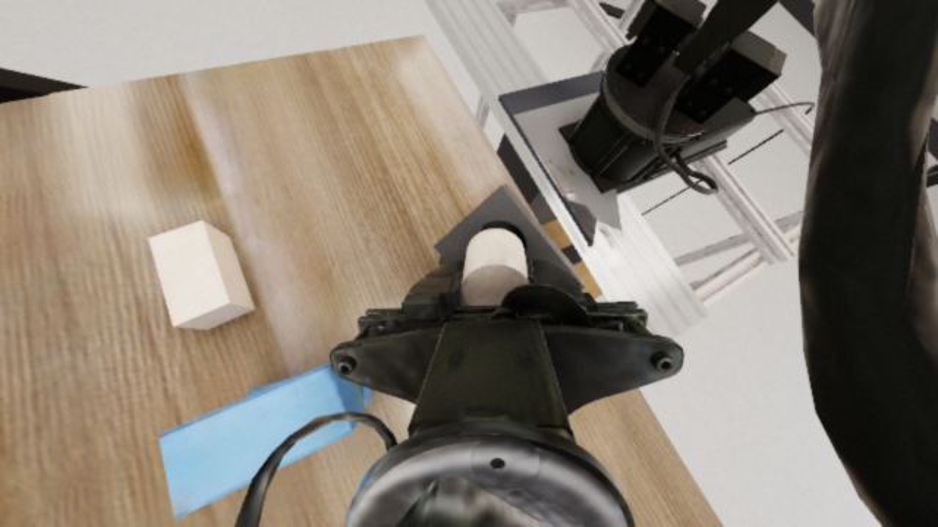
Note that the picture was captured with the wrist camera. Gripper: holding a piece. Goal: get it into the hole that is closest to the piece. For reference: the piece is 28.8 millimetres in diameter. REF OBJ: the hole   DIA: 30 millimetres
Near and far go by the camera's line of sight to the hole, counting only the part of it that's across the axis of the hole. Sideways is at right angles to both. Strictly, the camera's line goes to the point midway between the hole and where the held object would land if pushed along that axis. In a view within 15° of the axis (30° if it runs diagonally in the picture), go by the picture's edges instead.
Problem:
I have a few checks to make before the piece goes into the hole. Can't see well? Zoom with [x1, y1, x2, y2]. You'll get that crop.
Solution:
[410, 190, 560, 340]
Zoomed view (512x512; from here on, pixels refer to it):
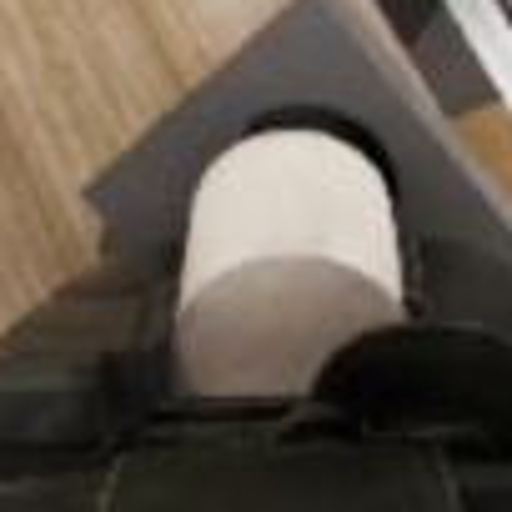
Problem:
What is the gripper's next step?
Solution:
Tilt the piece's rear end 15° left and 10° toward the camera, pivoting on its leading end. Move the piece 1 mm away from the camera. Then push it straight in.
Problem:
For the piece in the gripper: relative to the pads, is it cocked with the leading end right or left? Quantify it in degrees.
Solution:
0°
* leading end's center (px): [290, 216]
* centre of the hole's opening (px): [303, 197]
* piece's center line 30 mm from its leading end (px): [291, 347]
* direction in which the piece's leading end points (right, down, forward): [0.07, -0.56, 0.83]
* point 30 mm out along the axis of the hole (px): [272, 256]
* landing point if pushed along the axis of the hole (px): [303, 193]
